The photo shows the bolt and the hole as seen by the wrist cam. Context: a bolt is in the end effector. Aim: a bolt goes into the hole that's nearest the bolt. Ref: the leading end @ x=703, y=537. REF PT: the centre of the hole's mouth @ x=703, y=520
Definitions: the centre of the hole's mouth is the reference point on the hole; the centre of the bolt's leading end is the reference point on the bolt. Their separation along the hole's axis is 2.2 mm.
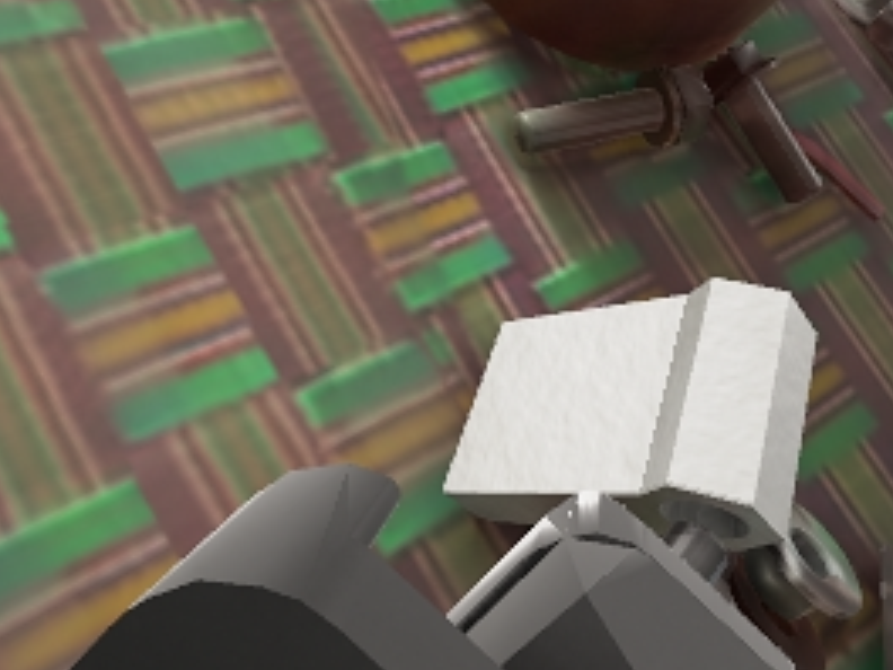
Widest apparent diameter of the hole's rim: 94 px
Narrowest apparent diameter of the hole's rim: 31 px
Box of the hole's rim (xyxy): [658, 500, 749, 538]
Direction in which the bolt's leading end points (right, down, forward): [0.61, -0.66, 0.43]
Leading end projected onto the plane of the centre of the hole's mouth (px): x=705, y=524
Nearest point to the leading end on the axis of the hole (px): x=701, y=533
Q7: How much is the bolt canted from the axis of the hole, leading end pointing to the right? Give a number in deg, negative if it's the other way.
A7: 21
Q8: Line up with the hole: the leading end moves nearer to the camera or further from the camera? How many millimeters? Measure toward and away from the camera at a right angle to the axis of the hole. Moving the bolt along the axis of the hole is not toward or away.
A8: 2 mm nearer
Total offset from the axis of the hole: 2 mm
